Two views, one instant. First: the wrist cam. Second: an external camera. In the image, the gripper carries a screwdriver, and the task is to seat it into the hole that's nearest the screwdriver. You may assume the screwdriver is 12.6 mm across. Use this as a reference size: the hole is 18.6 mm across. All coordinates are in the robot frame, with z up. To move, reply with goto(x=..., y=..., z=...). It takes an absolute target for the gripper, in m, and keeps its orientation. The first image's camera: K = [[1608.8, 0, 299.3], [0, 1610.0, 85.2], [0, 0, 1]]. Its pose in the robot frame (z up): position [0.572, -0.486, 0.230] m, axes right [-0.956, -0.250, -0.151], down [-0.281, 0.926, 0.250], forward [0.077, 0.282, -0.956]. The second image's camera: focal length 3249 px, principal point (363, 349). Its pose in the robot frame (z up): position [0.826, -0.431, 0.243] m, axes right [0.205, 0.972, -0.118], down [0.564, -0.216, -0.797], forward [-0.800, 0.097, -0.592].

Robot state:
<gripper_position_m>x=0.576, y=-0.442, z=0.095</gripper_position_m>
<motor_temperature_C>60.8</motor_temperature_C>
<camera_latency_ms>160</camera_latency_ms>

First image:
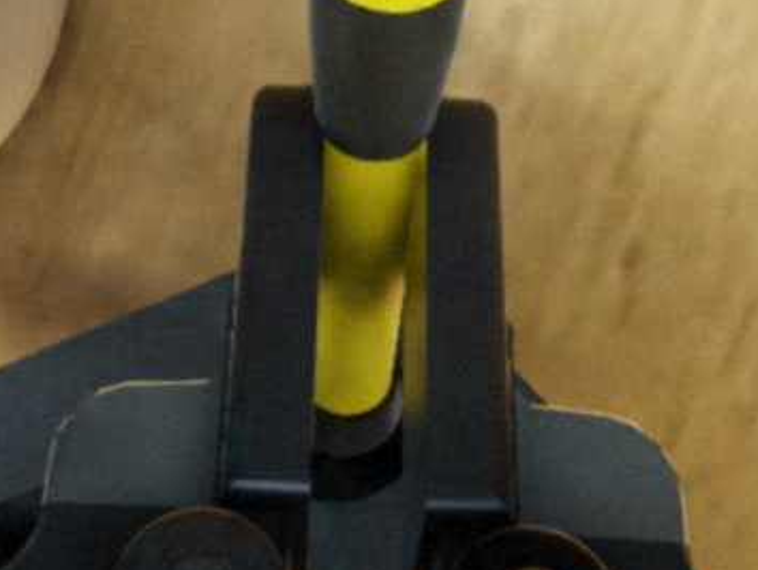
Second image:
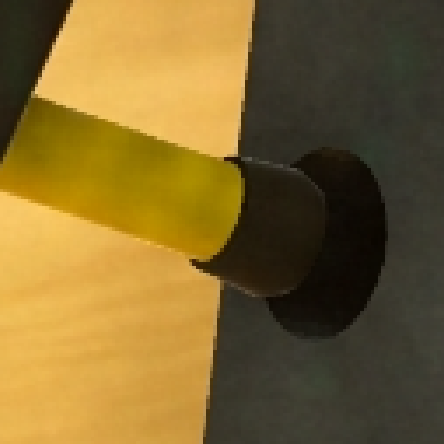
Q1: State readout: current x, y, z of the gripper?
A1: x=0.576, y=-0.442, z=0.095
